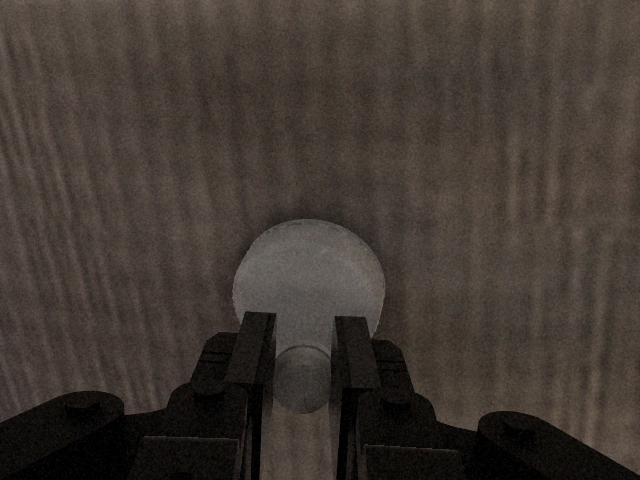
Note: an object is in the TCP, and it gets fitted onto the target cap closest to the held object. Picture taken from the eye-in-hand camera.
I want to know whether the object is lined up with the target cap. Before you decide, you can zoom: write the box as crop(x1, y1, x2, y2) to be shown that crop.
crop(140, 180, 420, 460)
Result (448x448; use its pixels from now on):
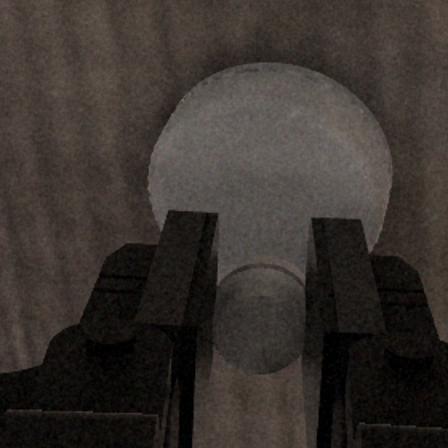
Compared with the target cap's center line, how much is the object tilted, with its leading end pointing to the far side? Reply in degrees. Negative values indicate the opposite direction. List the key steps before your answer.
If it were straight, the object would be seen about 39° from end-on
It's seen about 27° from end-on
Its tail end leans 39 - 27 = 12° to the near side, so its leading end points to the far side
=> 12
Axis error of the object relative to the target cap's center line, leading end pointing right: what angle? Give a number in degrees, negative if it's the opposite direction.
-6
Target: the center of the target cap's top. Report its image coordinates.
(261, 205)
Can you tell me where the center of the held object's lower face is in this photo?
(261, 299)
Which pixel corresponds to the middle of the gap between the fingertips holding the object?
(260, 303)
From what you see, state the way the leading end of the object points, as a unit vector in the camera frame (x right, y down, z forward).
[0.01, -0.30, 0.95]
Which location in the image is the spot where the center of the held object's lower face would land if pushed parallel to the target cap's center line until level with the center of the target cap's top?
(288, 219)
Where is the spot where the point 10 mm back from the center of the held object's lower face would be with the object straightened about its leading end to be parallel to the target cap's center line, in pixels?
(247, 344)
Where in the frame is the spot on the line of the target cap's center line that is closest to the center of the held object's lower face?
(231, 284)
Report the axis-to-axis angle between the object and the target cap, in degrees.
14
